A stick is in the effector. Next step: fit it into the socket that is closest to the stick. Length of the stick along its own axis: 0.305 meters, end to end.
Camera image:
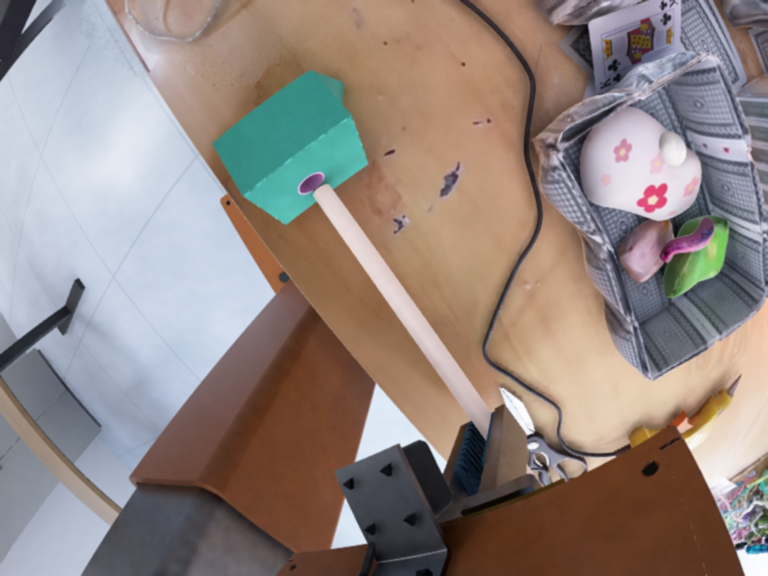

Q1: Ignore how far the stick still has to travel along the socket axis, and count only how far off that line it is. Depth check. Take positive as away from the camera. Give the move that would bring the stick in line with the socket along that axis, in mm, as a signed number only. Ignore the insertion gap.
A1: -8.8
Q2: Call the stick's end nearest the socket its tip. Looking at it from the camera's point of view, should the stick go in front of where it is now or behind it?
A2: front
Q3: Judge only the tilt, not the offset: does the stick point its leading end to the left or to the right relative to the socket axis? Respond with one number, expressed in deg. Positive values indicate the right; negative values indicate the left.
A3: 0
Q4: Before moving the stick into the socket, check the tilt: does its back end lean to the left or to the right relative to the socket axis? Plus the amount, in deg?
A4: 0°
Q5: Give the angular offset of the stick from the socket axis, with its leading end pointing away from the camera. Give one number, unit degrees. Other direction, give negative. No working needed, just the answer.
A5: 1
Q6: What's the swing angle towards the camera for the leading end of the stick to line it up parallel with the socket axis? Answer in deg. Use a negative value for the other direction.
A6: 1
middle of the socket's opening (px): (311,183)
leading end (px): (321,190)
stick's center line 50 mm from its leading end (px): (373,262)
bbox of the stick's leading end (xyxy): [313, 183, 329, 197]
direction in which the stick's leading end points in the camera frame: [-0.57, -0.81, 0.14]
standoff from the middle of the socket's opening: 2.7 mm
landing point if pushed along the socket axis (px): (318,186)
